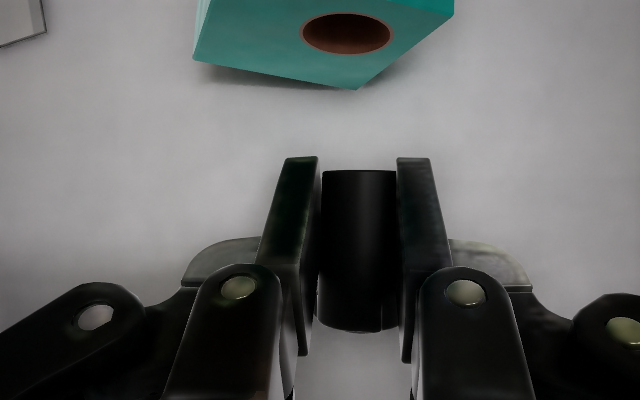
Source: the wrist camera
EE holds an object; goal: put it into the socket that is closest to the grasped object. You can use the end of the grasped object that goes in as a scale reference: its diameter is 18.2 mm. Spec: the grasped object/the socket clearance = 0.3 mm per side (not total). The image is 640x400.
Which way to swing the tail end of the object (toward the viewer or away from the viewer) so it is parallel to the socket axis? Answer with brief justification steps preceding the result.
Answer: If it were straight, the object would be seen about 78° from end-on
It's seen about 89° from end-on
Its tail end leans 89 - 78 = 11° away from the viewer, so its leading end points toward the viewer
Final answer: toward
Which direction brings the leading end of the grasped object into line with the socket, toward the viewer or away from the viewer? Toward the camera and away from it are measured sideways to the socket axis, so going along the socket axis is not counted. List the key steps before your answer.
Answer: Leading end at [361, 170], socket at [346, 35]
Gap along the axis ≈ 28.7 mm
Pushed straight in, it lands at [366, 43]
Its miss has a component of 7.6 px away from the viewer
Scale that way ≈ 2.1 px/mm
Offset = 7.6 / 2.1 = 3.6 mm
Final answer: toward
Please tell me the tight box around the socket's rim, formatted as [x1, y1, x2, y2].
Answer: [302, 13, 390, 54]
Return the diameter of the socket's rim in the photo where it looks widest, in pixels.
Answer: 88
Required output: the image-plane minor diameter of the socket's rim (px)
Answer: 40
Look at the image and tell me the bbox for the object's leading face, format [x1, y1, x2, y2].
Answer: [322, 169, 400, 171]
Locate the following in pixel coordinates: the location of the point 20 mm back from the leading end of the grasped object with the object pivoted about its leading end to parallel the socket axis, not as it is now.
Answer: [357, 265]
